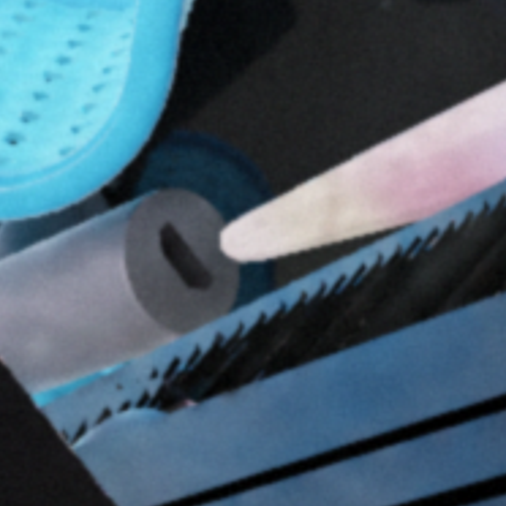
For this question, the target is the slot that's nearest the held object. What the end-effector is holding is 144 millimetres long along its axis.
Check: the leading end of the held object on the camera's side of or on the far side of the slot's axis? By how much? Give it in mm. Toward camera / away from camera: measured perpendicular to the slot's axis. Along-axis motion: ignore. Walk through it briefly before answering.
Leading end at (225, 249), slot at (183, 260)
Gap along the axis ≈ 9.4 mm
Pushed straight in, it lands at (163, 274)
Its miss has a component of 23.5 px towards the camera
Scale that way ≈ 8.08 px/mm
Offset = 23.5 / 8.08 = 2.9 mm
=> camera's side, 2.9 mm
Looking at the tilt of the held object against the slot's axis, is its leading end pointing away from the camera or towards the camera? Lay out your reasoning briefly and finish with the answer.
If it were straight, the held object would be seen about 42° from end-on
It's seen about 40° from end-on
Its tail end leans 42 - 40 = 2° towards the camera, so its leading end points away from the camera
=> away
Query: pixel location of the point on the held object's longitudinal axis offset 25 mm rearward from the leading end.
(411, 178)
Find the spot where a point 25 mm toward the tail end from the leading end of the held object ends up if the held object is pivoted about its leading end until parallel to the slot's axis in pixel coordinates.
(416, 173)
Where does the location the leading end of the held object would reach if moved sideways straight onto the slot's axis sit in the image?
(245, 235)
